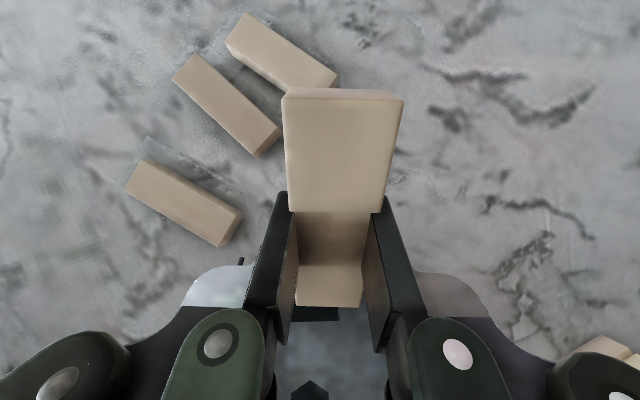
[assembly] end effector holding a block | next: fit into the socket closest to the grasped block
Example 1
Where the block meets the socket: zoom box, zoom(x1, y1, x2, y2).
zoom(100, 10, 490, 400)
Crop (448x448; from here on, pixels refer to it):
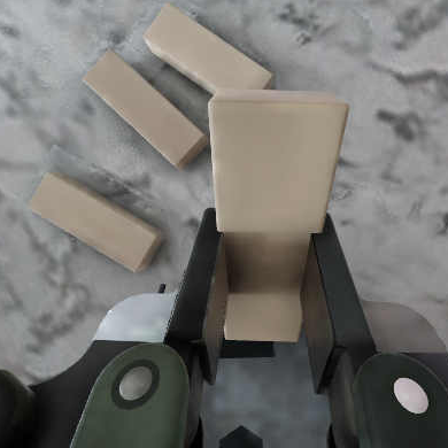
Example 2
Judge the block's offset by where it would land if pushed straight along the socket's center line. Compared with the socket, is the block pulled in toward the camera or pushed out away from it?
Pulled in
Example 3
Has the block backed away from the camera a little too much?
No
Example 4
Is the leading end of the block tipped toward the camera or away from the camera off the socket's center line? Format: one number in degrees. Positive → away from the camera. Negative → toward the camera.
4
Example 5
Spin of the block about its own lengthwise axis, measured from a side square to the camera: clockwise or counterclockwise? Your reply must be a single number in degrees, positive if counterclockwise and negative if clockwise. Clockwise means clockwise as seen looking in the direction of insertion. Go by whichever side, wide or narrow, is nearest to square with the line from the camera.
4
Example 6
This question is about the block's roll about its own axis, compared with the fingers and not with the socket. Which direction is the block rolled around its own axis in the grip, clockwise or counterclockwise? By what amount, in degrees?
counterclockwise, 1 degree
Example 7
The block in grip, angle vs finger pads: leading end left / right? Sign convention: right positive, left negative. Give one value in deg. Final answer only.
0
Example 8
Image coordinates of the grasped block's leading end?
[261, 322]
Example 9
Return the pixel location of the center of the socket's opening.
[243, 340]
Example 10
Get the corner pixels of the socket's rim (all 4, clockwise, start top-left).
[215, 325], [273, 323], [276, 356], [210, 358]
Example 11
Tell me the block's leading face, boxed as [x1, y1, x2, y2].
[224, 304, 298, 343]
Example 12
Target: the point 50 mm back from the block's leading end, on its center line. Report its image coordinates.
[269, 205]
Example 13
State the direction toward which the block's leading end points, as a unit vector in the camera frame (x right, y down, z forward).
[-0.02, 0.82, 0.57]
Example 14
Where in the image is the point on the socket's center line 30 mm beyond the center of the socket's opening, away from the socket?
[238, 289]
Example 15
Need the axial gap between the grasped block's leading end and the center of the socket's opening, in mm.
19.0 mm
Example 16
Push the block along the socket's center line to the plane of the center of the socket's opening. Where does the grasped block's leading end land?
[262, 353]
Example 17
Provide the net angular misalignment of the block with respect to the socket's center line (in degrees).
5 degrees
